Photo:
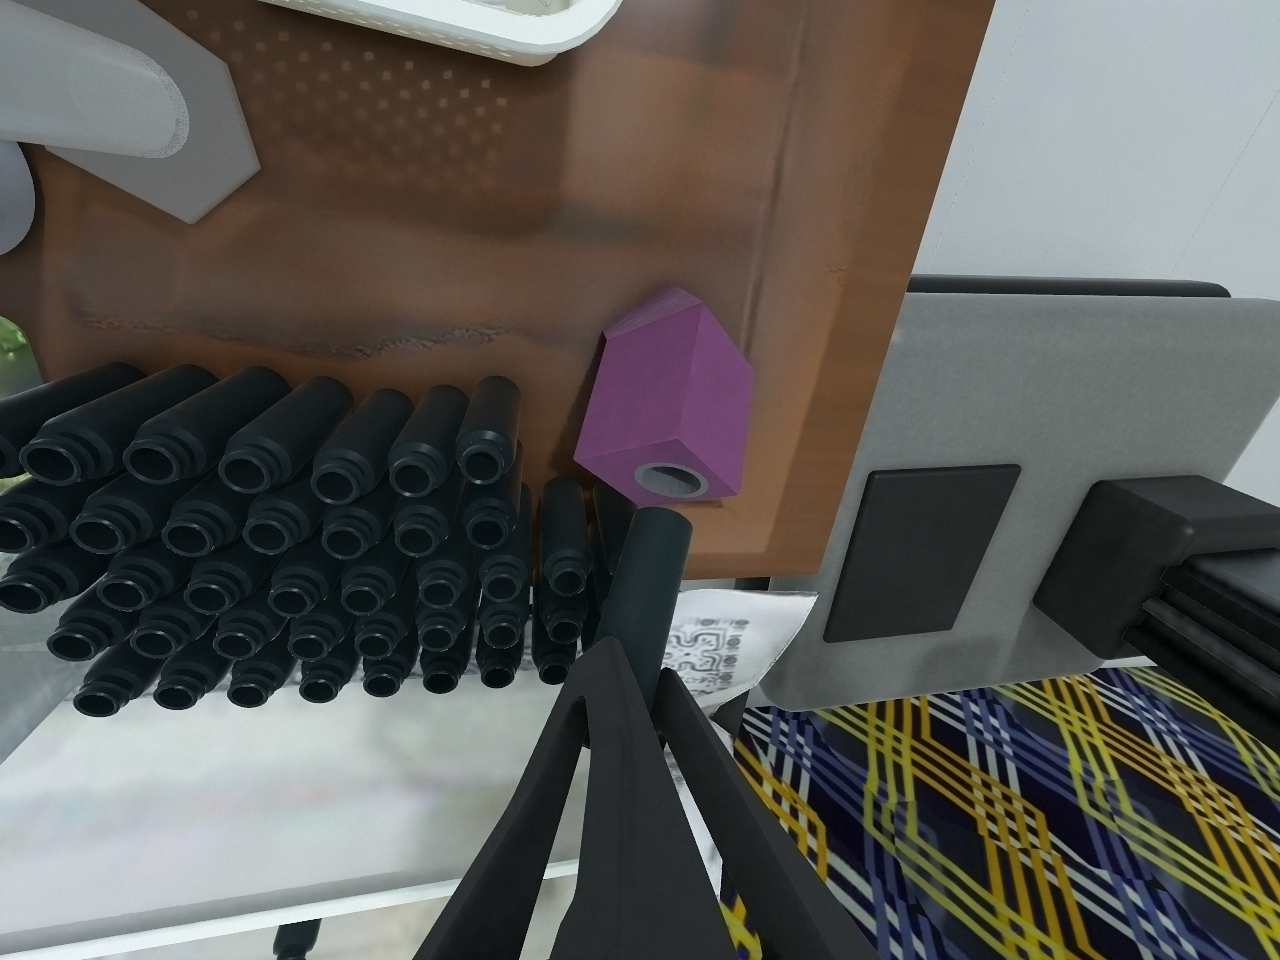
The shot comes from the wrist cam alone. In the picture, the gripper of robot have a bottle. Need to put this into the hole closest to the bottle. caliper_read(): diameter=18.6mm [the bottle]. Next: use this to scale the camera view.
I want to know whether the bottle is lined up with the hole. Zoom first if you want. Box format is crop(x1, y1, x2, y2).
crop(490, 380, 790, 680)
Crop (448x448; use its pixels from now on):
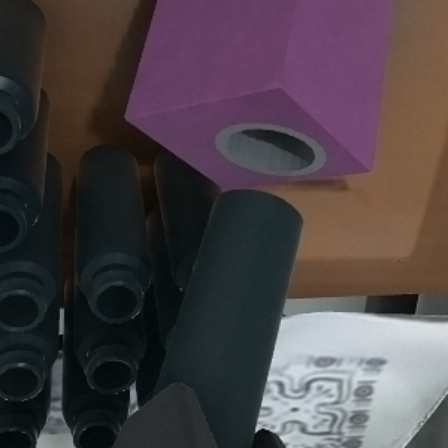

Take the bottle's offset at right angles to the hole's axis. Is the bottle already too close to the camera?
Yes

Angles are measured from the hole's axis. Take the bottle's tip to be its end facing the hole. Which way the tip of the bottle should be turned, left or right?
It should be turned to the left.

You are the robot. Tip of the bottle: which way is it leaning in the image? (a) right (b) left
a

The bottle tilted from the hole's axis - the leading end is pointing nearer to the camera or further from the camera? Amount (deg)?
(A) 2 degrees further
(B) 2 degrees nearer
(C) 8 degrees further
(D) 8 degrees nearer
C

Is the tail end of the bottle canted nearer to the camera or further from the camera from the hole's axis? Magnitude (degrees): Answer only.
nearer, 8 degrees
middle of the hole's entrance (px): (270, 151)
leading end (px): (259, 211)
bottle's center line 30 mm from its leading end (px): (220, 351)
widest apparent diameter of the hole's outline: 91 px
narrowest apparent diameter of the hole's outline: 40 px
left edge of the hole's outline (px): (225, 143)
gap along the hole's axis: 15.2 mm
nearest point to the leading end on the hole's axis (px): (258, 216)
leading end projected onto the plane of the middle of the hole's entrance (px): (271, 145)
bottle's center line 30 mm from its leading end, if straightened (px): (231, 359)
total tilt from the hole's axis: 9 degrees
